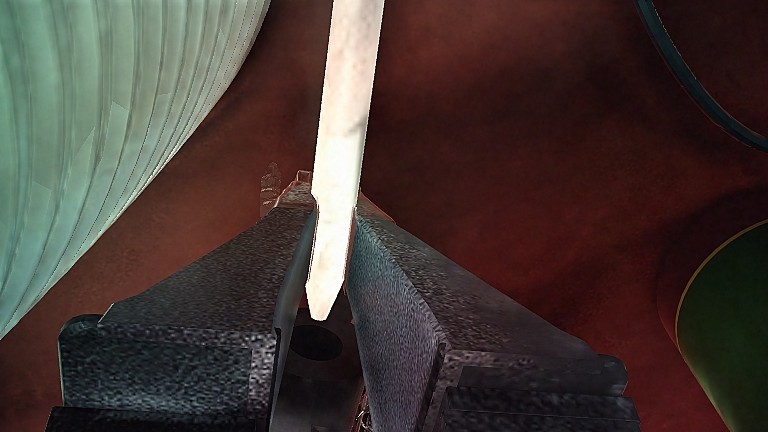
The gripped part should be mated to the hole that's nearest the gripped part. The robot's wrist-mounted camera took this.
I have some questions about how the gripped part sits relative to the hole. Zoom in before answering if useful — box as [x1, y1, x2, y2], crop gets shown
[200, 160, 450, 410]
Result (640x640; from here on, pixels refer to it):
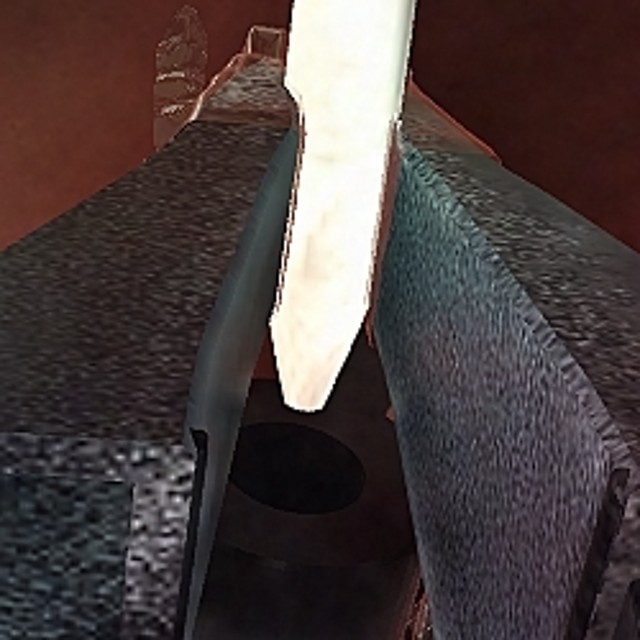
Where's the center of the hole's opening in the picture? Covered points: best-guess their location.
(293, 466)
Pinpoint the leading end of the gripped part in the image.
(304, 401)
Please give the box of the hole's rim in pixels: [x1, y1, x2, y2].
[220, 421, 366, 514]
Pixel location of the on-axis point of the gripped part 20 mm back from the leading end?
(331, 189)
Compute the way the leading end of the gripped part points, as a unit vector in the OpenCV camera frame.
[-0.14, 0.93, 0.34]
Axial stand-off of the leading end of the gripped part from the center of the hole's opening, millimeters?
3 mm
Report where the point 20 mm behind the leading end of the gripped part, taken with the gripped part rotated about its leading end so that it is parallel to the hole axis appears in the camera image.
(354, 206)
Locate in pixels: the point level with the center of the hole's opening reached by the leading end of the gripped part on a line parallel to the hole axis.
(296, 431)
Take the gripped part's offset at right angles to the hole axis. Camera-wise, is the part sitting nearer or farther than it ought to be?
farther
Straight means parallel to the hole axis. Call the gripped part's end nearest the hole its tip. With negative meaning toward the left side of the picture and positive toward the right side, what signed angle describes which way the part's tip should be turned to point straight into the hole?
-6°
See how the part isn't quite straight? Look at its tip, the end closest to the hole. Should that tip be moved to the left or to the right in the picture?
Left
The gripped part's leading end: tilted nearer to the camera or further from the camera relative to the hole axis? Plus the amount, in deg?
7 degrees nearer
